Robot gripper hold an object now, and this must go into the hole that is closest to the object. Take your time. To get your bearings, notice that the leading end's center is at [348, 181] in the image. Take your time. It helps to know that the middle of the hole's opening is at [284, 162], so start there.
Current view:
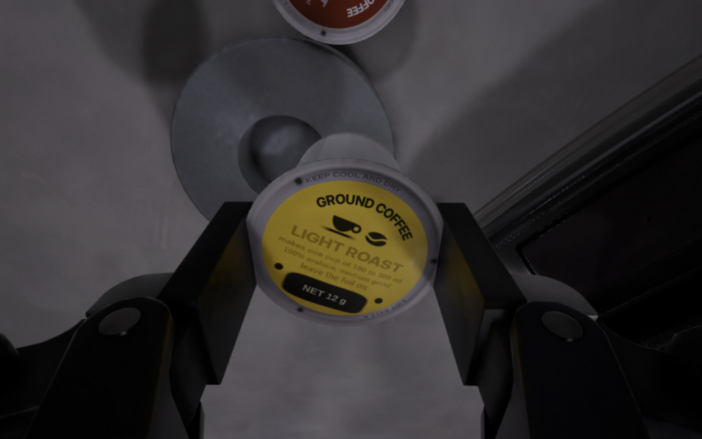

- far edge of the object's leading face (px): [333, 223]
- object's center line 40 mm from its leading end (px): [345, 245]
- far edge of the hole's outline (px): [274, 202]
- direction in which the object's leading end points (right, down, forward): [0.01, -0.51, 0.86]
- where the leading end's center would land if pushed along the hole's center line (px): [348, 156]
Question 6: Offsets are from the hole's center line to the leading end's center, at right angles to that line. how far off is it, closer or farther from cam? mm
closer, 11.1 mm
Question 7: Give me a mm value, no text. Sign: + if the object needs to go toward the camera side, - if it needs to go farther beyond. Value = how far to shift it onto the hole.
-11.1
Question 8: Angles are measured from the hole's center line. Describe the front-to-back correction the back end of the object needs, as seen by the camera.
Leaning toward the camera
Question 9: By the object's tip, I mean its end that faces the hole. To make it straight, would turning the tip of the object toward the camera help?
No
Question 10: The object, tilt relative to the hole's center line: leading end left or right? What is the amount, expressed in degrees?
0.0°
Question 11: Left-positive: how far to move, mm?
26.4 mm
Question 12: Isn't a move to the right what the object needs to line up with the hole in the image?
No
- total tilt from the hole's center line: 2.9°
